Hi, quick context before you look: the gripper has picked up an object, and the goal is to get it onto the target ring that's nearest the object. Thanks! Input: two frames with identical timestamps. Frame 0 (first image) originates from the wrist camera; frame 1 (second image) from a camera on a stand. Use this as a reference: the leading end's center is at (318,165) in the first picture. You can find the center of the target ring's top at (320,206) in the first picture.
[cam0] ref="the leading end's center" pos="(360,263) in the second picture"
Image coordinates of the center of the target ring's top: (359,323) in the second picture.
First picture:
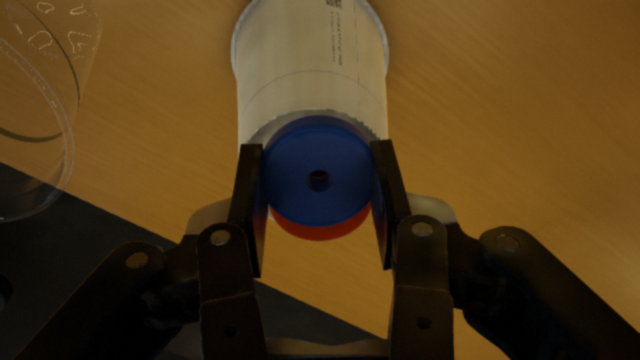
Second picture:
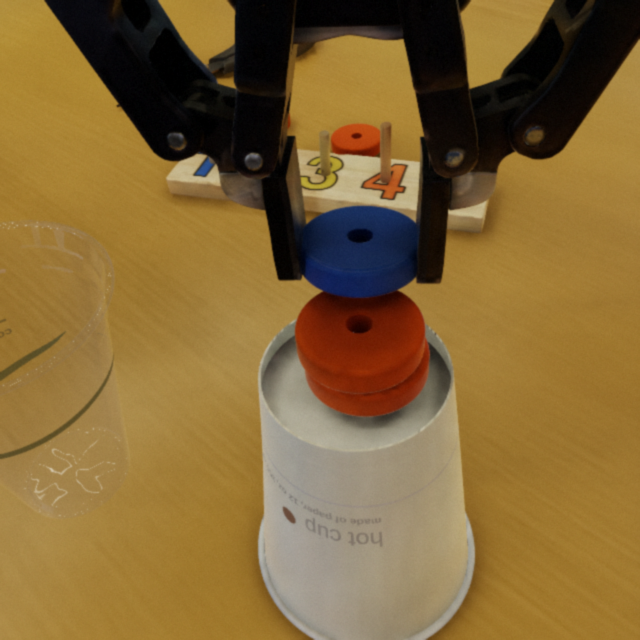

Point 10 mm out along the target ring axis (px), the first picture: (321,225)
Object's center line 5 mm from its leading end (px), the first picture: (318,173)
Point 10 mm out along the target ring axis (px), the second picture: (358,297)
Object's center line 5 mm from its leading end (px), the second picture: (360,249)
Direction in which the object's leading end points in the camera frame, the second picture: [0.06, 0.78, 0.63]
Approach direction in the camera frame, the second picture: [0.07, 0.71, 0.70]
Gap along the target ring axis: 4.2 mm
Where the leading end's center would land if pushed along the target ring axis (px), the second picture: (361,273)
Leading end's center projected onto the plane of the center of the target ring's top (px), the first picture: (317,158)
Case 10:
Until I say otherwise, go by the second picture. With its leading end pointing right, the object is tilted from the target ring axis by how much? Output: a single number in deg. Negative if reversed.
-1
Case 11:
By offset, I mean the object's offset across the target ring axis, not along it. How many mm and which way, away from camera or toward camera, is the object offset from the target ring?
21.5 mm away from the camera.
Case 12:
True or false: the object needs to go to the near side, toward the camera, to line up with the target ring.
True
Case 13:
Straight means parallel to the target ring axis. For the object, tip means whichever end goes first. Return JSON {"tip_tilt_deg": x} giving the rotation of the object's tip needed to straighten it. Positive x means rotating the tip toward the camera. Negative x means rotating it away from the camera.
{"tip_tilt_deg": -6}
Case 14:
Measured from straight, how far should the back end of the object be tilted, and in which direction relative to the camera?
6°, toward the camera
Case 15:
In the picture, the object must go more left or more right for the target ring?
More left
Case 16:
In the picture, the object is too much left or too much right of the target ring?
Too much right
